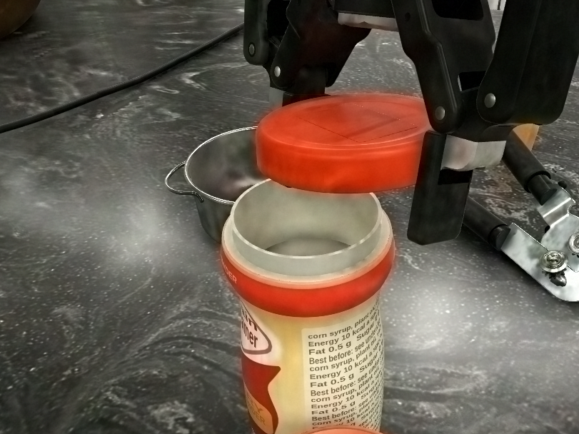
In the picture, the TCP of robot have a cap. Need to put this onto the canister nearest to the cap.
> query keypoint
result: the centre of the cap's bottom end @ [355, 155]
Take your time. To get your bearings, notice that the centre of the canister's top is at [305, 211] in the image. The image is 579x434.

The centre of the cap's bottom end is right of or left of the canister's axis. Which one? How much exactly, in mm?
right, 19.9 mm
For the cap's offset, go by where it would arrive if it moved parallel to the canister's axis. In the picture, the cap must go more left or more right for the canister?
More left
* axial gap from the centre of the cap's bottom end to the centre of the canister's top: 30.6 mm
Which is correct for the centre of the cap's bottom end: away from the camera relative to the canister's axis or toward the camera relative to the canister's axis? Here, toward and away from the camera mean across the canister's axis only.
toward
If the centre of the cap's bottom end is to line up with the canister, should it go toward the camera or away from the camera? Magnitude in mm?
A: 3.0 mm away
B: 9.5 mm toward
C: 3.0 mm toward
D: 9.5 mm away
D
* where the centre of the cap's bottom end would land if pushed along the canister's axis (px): [353, 223]
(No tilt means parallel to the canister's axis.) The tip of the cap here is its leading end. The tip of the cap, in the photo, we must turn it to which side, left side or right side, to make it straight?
left
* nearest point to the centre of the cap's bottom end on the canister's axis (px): [303, 144]
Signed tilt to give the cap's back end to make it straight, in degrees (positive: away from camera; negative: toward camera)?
-10°
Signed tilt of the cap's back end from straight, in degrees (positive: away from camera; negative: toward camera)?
+10°
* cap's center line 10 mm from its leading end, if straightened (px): [355, 131]
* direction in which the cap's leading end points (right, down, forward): [0.05, 0.82, 0.57]
